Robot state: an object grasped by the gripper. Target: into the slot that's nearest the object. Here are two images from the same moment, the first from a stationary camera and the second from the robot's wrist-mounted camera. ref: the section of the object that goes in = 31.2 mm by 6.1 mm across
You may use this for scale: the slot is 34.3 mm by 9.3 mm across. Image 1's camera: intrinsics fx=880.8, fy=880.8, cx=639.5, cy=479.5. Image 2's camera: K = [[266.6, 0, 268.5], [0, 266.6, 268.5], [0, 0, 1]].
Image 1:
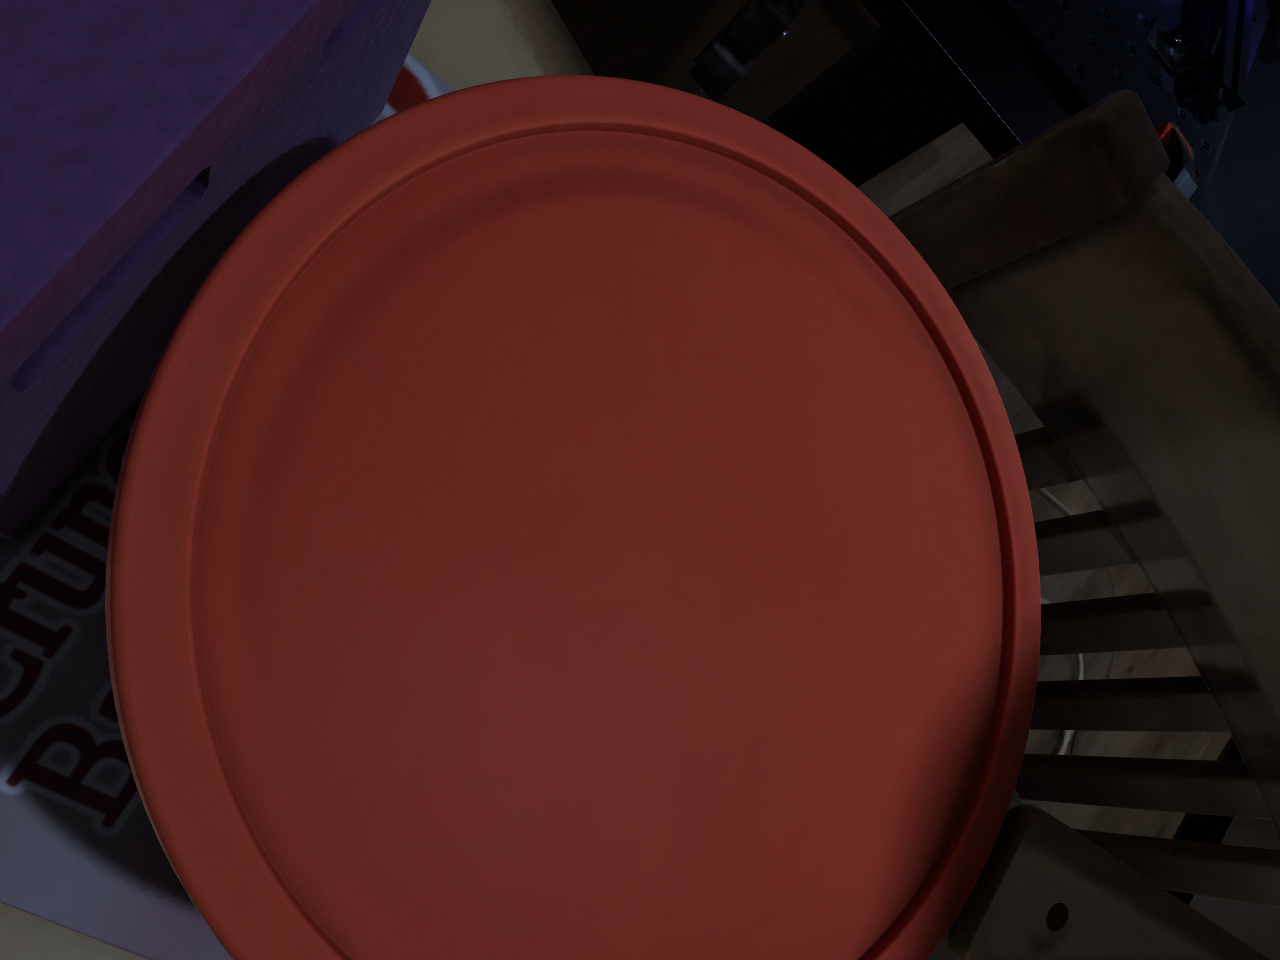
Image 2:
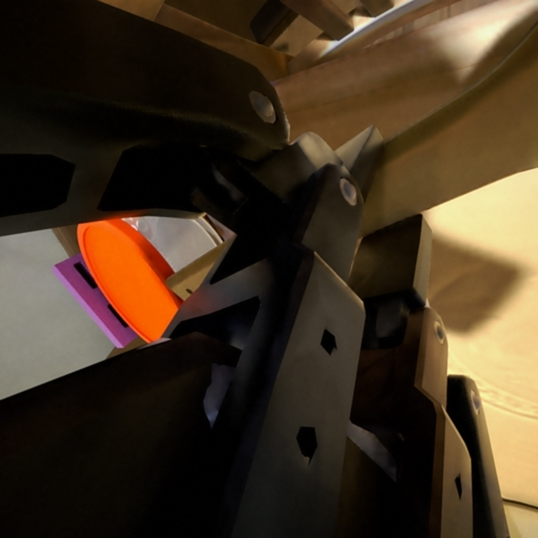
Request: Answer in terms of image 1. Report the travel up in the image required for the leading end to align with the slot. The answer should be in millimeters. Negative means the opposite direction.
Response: 0.3
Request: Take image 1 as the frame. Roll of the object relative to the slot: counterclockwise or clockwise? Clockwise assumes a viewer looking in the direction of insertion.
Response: counterclockwise
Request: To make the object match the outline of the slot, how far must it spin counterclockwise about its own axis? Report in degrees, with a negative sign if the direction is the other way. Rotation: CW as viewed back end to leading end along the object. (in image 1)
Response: -12
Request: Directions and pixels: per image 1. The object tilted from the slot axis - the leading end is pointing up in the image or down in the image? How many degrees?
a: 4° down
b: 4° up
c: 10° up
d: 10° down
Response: a
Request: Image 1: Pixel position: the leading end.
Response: (988, 877)
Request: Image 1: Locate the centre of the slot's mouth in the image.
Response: (117, 276)
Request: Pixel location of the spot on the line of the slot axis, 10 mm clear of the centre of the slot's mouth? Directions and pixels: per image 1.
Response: (194, 329)
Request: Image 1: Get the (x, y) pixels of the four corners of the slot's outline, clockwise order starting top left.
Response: (210, 161), (207, 191), (20, 395), (7, 379)
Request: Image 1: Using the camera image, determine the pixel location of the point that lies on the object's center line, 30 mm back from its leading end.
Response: (1088, 933)
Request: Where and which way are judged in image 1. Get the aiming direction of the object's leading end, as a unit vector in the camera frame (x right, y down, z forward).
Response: [-0.78, -0.52, -0.34]
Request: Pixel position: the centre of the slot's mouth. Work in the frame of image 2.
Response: (119, 315)
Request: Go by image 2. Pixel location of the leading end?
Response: (181, 293)
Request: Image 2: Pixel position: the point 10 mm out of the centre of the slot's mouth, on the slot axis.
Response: (121, 314)
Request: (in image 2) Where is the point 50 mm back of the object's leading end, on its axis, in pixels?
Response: (213, 277)
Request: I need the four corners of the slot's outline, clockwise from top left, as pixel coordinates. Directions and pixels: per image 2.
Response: (106, 306), (113, 301), (132, 323), (125, 328)
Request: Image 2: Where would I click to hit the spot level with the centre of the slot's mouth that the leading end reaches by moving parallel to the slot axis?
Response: (119, 315)
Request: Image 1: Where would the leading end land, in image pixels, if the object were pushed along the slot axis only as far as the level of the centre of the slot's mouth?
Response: (115, 278)
